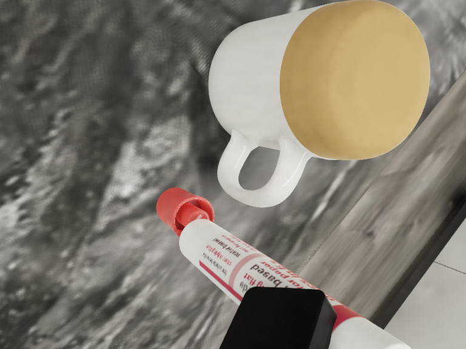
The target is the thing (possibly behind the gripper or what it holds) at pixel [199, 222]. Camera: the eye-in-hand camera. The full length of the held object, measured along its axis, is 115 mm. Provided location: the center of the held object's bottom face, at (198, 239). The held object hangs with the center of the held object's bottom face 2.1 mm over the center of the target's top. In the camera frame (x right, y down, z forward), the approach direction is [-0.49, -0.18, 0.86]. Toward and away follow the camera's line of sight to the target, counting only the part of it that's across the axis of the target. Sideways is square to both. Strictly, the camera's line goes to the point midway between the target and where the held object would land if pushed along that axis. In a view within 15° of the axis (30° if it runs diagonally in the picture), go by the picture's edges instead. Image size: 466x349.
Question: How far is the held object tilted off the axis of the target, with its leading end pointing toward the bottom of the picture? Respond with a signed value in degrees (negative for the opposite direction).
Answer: 0
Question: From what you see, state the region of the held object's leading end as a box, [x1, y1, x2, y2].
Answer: [178, 218, 217, 259]
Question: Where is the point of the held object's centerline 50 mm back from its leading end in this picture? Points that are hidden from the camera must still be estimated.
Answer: (270, 293)
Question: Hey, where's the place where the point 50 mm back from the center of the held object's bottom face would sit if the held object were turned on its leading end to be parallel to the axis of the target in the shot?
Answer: (270, 292)
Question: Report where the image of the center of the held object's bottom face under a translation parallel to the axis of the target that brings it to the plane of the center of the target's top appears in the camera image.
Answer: (196, 237)
